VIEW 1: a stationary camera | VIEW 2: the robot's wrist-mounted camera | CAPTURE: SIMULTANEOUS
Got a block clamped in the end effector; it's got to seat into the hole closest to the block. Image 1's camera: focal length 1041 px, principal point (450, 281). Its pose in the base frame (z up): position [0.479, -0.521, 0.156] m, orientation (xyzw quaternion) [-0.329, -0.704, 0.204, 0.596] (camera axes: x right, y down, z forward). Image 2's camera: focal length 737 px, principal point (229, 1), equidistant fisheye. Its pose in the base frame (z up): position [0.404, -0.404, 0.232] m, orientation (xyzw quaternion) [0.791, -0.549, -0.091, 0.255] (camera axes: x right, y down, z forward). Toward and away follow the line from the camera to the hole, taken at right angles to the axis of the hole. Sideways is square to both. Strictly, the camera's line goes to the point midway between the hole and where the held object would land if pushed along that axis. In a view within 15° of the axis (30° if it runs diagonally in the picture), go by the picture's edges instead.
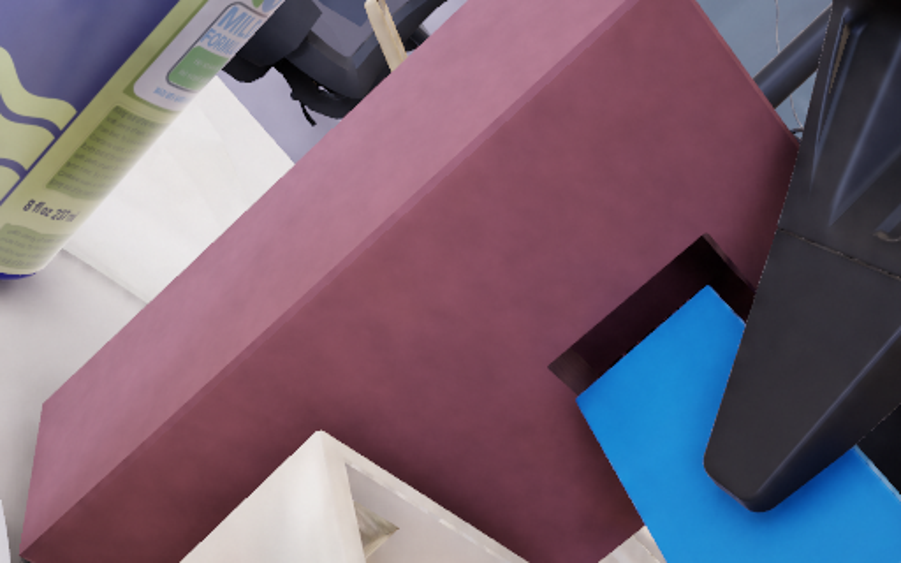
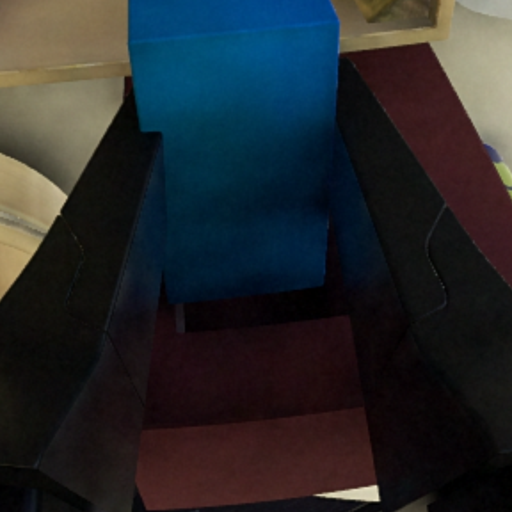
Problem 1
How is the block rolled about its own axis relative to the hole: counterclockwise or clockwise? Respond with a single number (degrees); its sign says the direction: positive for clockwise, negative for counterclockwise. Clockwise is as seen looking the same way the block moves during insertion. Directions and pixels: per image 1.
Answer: -1.4

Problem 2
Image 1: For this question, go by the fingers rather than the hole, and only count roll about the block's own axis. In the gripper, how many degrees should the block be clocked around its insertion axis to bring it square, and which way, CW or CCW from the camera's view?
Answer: 6.2° CW

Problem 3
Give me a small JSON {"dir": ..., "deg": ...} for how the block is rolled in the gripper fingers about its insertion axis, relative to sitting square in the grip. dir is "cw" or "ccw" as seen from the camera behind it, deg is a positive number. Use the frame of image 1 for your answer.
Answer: {"dir": "ccw", "deg": 6.2}

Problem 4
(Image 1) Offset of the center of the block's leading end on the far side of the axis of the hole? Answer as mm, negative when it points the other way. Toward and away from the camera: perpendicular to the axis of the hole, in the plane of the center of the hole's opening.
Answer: 4.1
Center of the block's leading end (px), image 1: (686, 386)
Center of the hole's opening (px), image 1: (679, 356)
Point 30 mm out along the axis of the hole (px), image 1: (764, 470)
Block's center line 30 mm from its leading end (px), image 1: (772, 505)
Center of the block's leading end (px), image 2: (237, 239)
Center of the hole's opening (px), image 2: (258, 255)
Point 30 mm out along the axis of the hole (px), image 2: (255, 145)
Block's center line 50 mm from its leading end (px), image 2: (226, 28)
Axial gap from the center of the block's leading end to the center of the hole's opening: 2.7 mm
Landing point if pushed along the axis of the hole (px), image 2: (237, 248)
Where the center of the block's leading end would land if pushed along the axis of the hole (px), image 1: (680, 377)
